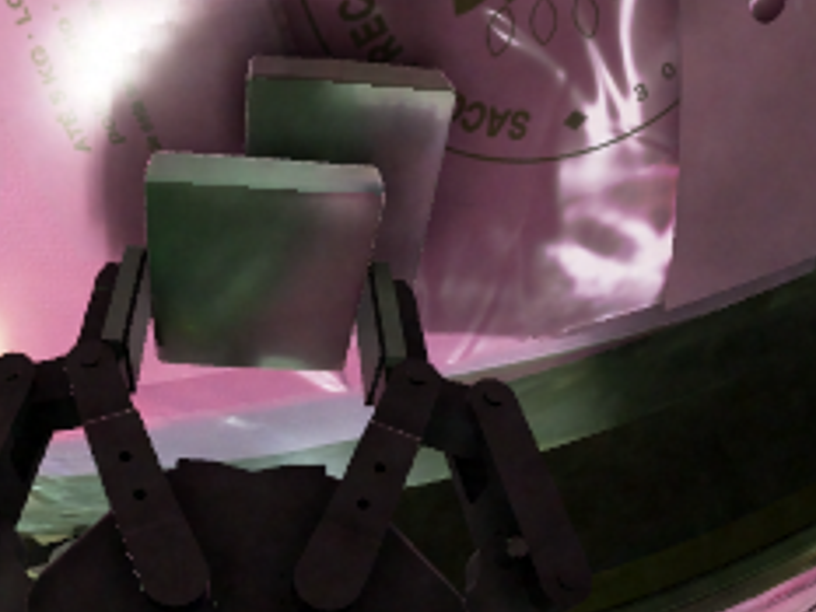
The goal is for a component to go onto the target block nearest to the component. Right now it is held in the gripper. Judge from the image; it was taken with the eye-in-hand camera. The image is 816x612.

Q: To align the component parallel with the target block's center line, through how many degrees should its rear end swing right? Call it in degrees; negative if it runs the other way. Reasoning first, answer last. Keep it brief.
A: Leading end at [257, 258]
10 mm back along its center line: [256, 282]
If it were straight, that would be at [256, 280]
The difference has a component of 0.4 px right
At about 3.57 px/mm, that's 0.4 / 3.57 = 0.1 mm
Its rear end leans asin(0.1 / 10) = 1° that way, so its leading end points left
So: -1
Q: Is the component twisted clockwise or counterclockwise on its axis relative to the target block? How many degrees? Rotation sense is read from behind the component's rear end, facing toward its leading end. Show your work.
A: Across its leading end, its midline runs from [155, 251] to [358, 263]
Matched to the target block, that would run from [155, 252] to [359, 262]
So it's rolled about 1° clockwise
So: Clockwise, 1 degree
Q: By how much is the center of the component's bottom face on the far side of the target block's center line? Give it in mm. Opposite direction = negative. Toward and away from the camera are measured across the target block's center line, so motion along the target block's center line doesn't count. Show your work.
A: Leading end at [257, 258], target block at [338, 212]
Gap along the axis ≈ 5.7 mm
Pushed straight on, it lands at [258, 246]
Its miss has a component of 33.1 px away from the camera
Scale that way ≈ 2.77 px/mm
Offset = 33.1 / 2.77 = 11.9 mm
So: +11.9
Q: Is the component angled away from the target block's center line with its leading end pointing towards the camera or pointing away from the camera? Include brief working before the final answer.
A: If it were straight, the component would be seen about 38° from end-on
It's seen about 42° from end-on
Its rear end leans 42 - 38 = 4° away from the camera, so its leading end points towards the camera
So: Towards
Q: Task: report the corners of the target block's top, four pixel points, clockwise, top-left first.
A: [247, 75], [459, 92], [407, 316], [238, 309]
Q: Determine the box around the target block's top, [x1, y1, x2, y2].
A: [238, 75, 459, 316]
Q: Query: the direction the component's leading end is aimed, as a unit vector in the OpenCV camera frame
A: [-0.03, -0.58, 0.81]
